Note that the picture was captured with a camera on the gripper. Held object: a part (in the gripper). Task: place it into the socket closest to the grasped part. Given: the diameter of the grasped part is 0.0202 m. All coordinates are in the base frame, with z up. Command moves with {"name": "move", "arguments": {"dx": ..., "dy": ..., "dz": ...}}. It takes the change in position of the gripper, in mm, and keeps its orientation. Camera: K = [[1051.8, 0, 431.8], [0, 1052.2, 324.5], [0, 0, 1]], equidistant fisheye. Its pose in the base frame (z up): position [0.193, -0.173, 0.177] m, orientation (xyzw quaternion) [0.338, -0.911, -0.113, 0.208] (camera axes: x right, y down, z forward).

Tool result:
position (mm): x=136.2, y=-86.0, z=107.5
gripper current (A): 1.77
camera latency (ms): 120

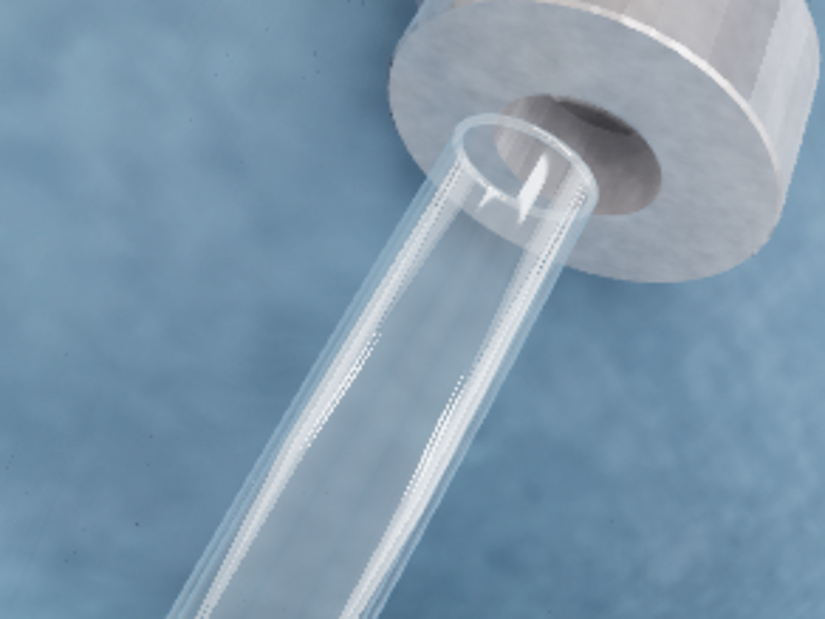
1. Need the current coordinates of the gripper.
x=136.2, y=-86.0, z=107.5
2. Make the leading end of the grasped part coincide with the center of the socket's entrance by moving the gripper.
{"name": "move", "arguments": {"dx": -5.0, "dy": -5.4, "dz": -0.7}}
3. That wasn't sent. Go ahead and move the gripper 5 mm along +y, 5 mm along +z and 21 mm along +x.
{"name": "move", "arguments": {"dx": 21.0, "dy": 5.0, "dz": 5.0}}
